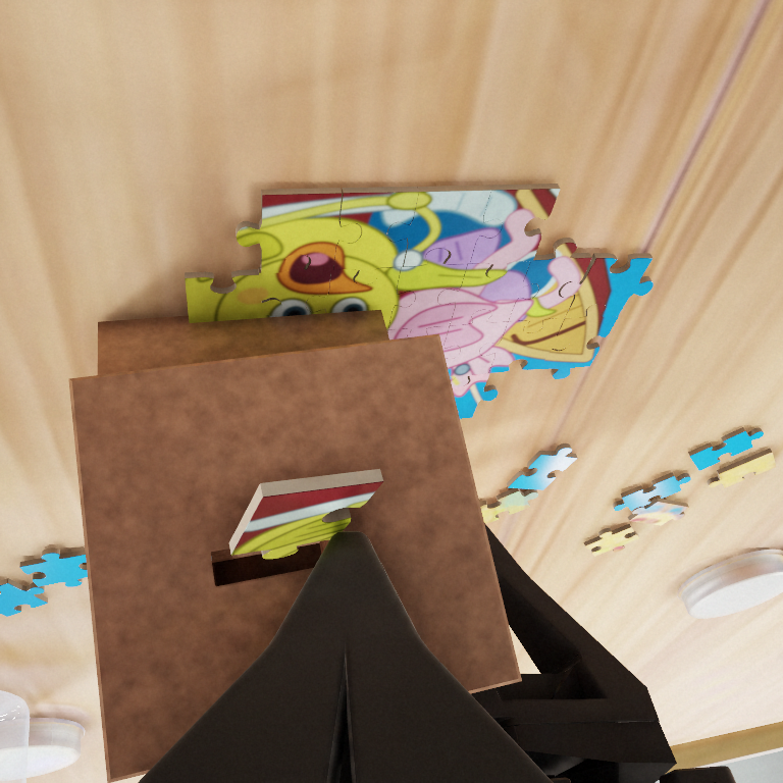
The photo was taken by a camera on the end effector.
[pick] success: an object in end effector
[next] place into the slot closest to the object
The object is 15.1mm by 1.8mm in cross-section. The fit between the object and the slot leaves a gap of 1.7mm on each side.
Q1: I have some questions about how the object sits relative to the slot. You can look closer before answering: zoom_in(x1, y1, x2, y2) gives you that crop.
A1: zoom_in(140, 400, 410, 670)
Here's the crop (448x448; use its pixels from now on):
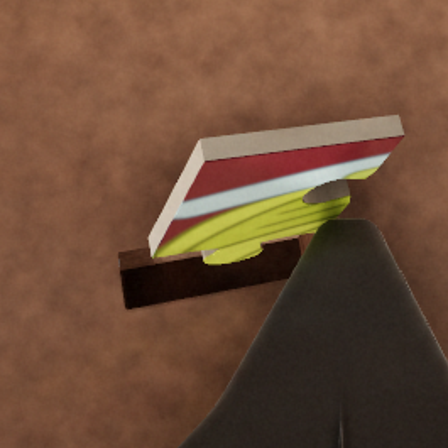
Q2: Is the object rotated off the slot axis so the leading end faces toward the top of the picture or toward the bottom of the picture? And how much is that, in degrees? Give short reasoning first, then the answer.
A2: Leading end at [226, 253]
20 mm back along its center line: [286, 164]
If it were straight, that would be at [244, 219]
The difference has a component of 57.8 px toward the top of the picture
At about 13.64 px/mm, that's 57.8 / 13.64 = 4.2 mm
Its back end leans asin(4.2 / 20) = 12° that way, so its leading end points toward the bottom of the picture
=> 12° down
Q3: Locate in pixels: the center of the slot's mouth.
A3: [223, 262]
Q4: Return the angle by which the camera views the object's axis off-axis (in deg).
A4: 23
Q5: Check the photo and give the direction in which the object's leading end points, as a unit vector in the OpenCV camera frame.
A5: [-0.34, 0.49, 0.80]
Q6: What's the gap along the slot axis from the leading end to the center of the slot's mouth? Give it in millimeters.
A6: Hard to tell when looking along the axis: roughly 4 to 17 mm. A look from the side would settle it.
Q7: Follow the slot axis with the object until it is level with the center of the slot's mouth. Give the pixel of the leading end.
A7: [221, 263]
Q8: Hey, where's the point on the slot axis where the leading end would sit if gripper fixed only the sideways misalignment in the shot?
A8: [228, 252]
